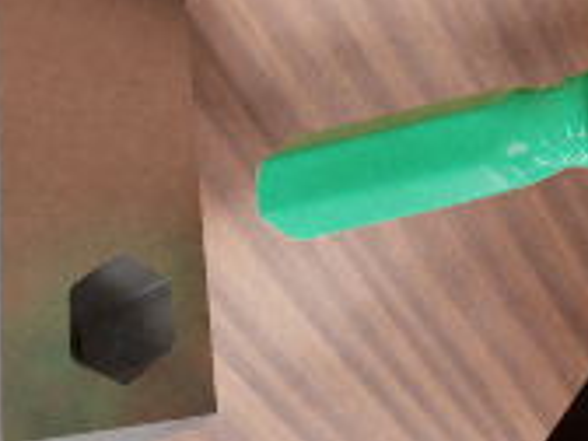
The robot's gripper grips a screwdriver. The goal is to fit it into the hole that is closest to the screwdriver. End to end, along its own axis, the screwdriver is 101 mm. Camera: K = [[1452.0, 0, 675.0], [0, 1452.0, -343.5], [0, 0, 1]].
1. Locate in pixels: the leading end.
(281, 191)
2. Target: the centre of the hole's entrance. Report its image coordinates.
(122, 318)
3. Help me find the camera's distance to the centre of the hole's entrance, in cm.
19.2 cm
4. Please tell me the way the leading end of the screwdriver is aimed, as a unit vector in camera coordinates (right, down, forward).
[-0.79, 0.34, 0.51]
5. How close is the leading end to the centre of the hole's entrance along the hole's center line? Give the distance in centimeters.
1.40 cm
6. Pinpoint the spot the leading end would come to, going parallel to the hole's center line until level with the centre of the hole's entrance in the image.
(211, 227)
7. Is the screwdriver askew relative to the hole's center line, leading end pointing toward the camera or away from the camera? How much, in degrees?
Away, 1 degree
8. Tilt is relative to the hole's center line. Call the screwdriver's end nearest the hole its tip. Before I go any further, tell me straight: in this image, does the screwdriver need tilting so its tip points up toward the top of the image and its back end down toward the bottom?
No
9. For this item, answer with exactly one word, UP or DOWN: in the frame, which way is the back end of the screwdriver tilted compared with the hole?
DOWN
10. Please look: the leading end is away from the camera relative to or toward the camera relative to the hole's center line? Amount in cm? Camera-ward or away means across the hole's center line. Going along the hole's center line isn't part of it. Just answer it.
Away, 1.52 cm
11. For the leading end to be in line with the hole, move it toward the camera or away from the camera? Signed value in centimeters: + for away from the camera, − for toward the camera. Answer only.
-1.52
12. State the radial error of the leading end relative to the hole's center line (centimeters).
1.59 cm
